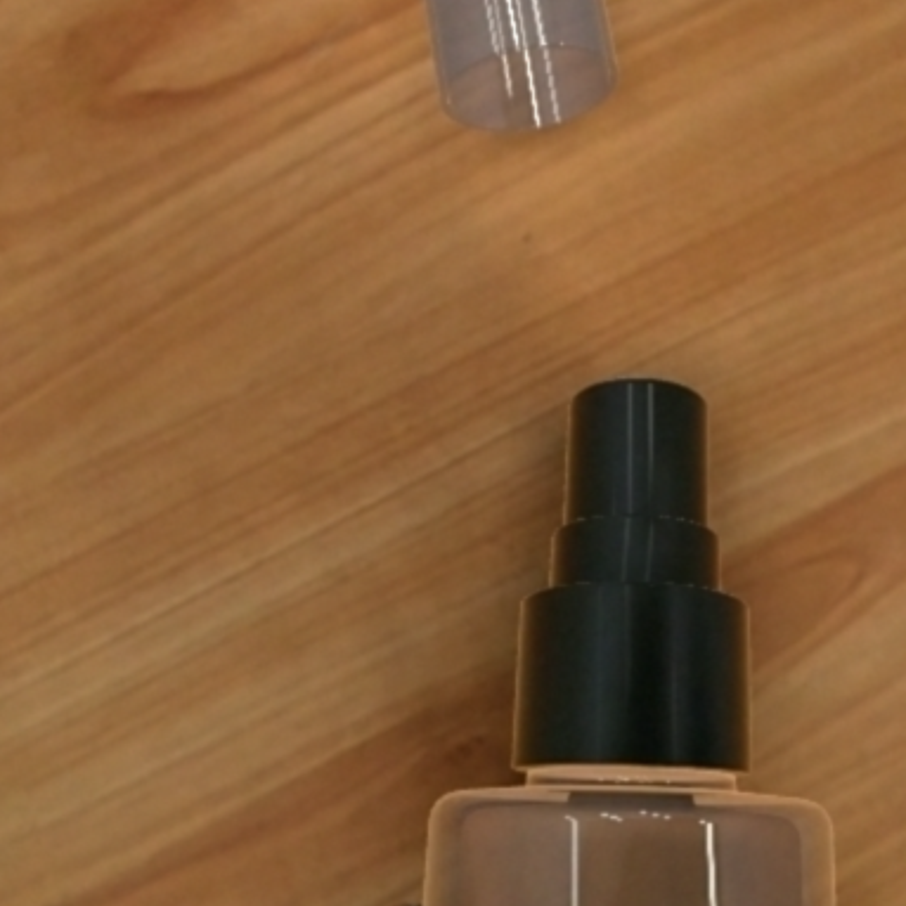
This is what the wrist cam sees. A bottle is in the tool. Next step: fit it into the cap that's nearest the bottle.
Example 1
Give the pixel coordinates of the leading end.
x=638, y=402
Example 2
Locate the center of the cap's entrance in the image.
x=529, y=91
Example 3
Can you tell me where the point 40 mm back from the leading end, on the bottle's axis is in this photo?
x=631, y=800
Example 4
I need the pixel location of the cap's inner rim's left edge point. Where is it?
x=447, y=106
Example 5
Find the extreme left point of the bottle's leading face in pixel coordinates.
x=569, y=402
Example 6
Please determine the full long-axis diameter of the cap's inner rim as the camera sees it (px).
165 px
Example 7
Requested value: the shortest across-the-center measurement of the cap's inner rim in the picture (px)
76 px
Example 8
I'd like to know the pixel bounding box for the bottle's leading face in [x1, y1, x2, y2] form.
[568, 373, 708, 427]
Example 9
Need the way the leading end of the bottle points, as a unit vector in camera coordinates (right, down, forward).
[0.02, -0.94, 0.33]
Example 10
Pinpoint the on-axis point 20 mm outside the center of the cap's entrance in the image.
x=561, y=270
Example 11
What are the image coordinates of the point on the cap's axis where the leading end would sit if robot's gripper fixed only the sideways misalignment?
x=585, y=408
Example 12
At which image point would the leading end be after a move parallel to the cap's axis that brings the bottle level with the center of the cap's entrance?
x=582, y=91
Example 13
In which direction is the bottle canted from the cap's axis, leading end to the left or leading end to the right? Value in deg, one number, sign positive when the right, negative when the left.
11
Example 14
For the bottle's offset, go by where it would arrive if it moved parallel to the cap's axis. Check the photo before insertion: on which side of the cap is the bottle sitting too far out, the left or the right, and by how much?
The right, 5.6 mm
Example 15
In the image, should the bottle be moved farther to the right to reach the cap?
No
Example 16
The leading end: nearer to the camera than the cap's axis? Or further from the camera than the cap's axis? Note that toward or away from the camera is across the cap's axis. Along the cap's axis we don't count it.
Further
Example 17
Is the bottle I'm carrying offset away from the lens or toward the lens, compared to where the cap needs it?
It's offset away from the lens.
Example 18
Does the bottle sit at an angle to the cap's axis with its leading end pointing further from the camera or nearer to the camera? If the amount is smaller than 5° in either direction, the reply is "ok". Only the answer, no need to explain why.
Further
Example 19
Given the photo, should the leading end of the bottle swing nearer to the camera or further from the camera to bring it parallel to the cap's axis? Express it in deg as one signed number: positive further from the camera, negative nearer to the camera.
-13
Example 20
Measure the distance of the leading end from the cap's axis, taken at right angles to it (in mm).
6.0 mm
